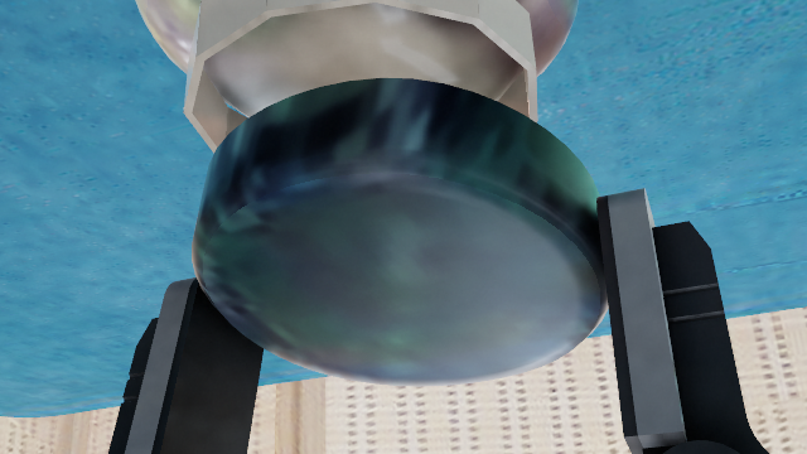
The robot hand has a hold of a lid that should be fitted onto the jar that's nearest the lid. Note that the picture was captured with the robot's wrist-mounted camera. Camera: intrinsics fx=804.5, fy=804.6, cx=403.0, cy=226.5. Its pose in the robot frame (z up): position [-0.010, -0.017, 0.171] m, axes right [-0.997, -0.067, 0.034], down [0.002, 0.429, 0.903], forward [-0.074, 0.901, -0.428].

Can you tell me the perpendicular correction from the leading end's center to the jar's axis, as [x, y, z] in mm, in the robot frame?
[6.8, -2.6, 0.0]

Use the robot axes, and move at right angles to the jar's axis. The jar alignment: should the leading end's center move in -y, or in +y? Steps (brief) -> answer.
Move right ≈ -6.6 mm, along [-1.00, -0.06, 0.00]
Move away from the camera ≈ -3.0 mm, along [-0.06, 1.00, 0.00]
y: -6.6 × -0.06 + -3.0 × 1.0 = -2.6 mm
Final answer: -y

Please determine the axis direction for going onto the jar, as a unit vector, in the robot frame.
[0.00, 0.00, -1.00]

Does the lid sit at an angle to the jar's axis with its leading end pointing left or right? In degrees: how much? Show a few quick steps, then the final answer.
Leading end at (406,225)
10 mm back along its center line: (403,276)
If it were straight, that would be at (408,281)
The difference has a component of 4.8 px left
At about 6.2 px/mm, that's 4.8 / 6.2 = 0.8 mm
Its rear end leans asin(0.8 / 10) = 5° that way, so its leading end points right
Final answer: right, 5°

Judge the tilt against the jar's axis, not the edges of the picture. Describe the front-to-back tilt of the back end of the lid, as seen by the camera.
Leaning toward the camera

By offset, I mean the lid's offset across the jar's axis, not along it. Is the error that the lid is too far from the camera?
Yes

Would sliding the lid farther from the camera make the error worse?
Yes

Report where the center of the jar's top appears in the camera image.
(364,117)

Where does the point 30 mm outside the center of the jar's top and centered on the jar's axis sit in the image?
(367,277)

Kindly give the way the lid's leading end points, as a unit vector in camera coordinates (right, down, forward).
[0.04, -0.81, 0.58]

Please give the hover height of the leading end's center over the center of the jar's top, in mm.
19.6 mm

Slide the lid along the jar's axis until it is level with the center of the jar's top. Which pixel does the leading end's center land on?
(402,125)
